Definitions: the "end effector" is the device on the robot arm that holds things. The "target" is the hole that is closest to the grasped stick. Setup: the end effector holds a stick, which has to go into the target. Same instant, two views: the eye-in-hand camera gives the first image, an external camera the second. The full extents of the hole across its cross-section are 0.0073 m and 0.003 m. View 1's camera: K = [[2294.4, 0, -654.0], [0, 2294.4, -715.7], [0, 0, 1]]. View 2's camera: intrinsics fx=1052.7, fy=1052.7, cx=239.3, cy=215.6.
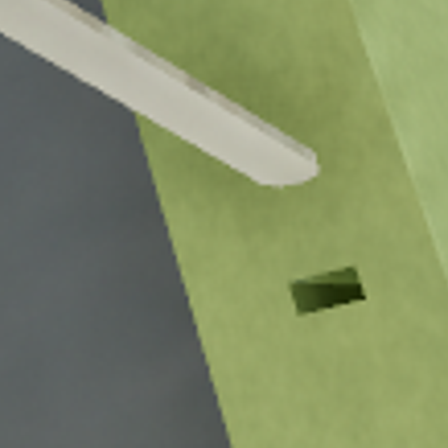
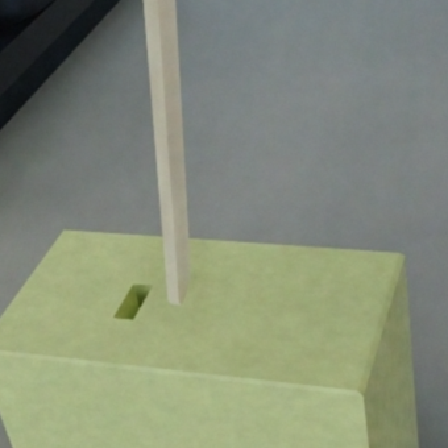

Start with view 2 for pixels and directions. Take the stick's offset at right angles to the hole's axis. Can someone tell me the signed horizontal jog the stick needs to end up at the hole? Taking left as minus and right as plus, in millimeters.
-6.1 mm
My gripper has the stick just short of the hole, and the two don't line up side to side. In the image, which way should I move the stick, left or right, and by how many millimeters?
Left, 6.1 mm
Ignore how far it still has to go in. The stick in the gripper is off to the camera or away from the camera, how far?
To the camera, 8.1 mm.
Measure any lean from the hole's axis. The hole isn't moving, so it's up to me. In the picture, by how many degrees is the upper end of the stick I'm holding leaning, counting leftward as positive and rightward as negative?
-5.3°
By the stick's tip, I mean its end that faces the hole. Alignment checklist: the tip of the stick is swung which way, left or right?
left
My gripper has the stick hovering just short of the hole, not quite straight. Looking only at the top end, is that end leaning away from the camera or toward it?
Toward the camera.
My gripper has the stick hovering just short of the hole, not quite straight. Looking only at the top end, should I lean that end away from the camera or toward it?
Away from the camera.
